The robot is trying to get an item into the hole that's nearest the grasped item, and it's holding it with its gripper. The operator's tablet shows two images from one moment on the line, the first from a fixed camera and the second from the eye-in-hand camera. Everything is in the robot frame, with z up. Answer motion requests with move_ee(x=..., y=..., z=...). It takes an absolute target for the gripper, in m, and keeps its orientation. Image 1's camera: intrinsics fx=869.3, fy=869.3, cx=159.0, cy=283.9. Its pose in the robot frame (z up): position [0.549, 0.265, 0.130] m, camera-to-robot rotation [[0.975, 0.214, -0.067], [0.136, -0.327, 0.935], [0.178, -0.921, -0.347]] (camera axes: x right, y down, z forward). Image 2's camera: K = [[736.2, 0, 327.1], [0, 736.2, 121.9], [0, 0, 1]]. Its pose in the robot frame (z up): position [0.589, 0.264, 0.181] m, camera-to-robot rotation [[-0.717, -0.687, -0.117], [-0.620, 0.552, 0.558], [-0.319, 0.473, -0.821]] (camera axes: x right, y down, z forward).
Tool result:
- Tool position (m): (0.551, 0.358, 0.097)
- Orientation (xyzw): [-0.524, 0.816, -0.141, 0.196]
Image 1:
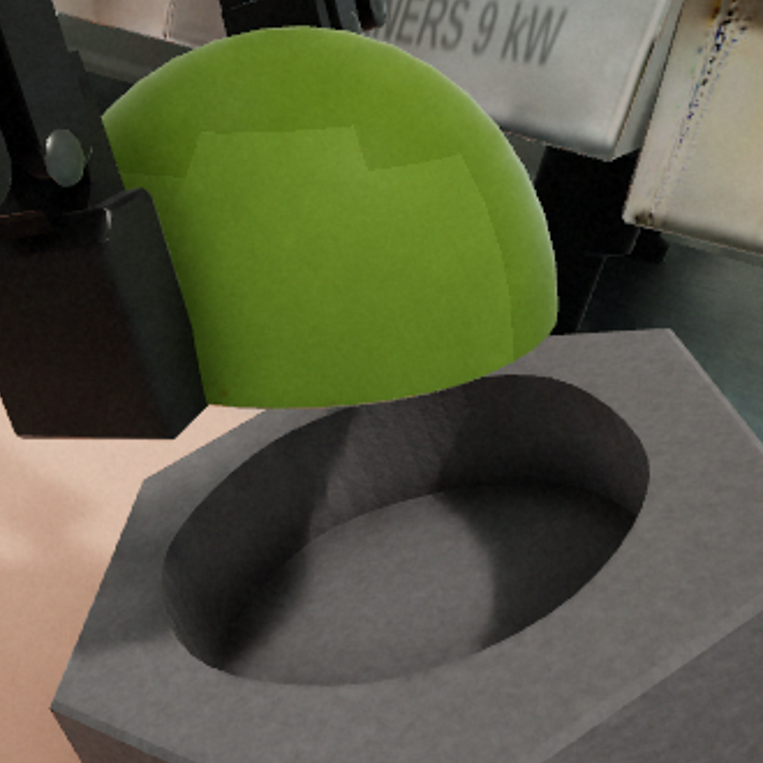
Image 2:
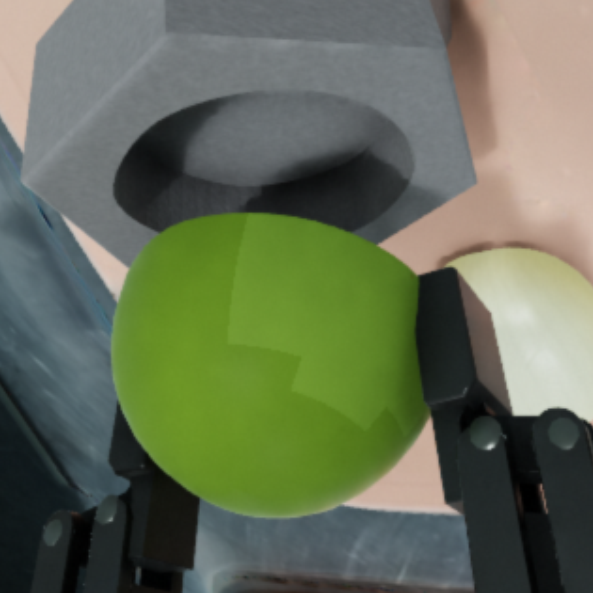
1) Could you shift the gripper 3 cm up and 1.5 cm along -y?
move_ee(x=0.551, y=0.343, z=0.127)
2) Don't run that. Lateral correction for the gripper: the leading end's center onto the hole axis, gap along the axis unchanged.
move_ee(x=0.552, y=0.356, z=0.098)
